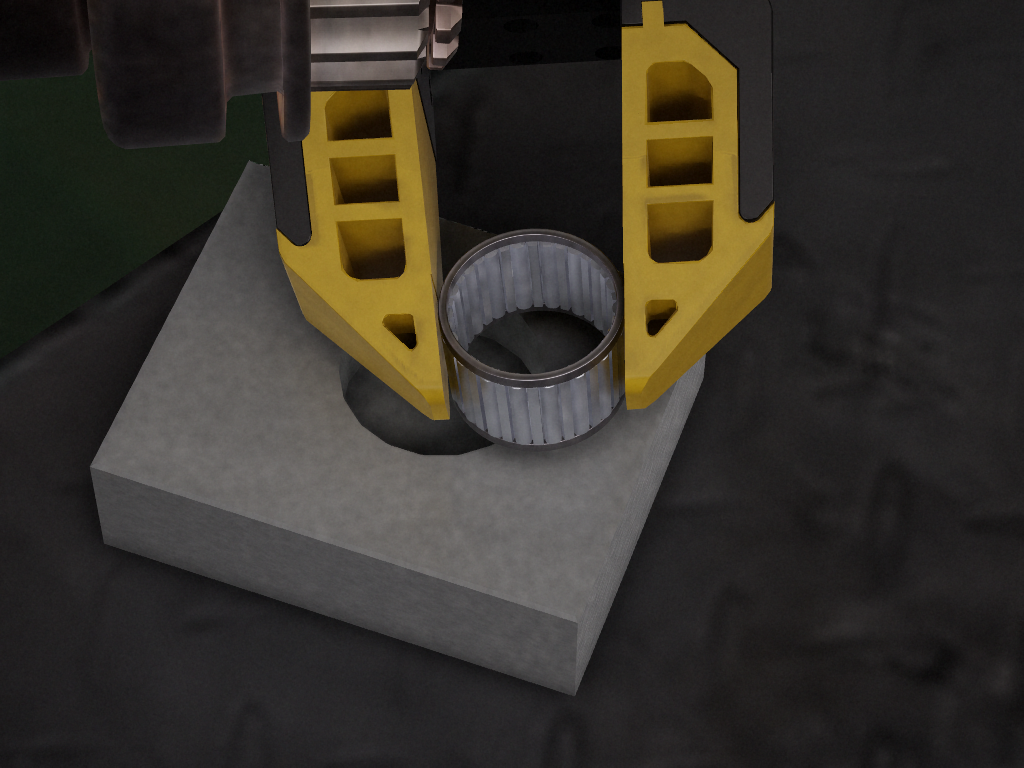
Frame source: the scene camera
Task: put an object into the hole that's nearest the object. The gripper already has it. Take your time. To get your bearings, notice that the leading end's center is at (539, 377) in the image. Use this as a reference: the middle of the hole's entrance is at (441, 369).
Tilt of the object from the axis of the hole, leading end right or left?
right
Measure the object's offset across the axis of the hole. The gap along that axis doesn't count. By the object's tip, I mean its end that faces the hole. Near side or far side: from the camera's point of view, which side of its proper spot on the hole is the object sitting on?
Near side
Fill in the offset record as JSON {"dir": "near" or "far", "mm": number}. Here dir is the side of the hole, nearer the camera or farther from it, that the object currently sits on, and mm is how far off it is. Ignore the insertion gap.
{"dir": "near", "mm": 3.7}
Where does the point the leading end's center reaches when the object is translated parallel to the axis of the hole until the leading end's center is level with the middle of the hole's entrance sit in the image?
(539, 386)
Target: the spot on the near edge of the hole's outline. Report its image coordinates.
(440, 456)
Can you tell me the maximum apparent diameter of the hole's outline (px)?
203
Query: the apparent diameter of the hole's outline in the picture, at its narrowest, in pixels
169
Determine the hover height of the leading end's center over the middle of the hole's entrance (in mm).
2.9
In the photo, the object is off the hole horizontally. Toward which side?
The right side
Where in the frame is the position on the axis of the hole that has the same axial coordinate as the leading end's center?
(441, 360)
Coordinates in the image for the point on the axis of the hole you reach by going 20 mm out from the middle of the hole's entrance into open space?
(440, 304)
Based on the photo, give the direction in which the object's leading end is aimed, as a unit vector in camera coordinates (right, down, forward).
[0.07, 0.56, 0.83]
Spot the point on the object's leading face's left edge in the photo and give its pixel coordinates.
(449, 381)
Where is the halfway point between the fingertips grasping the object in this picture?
(536, 407)
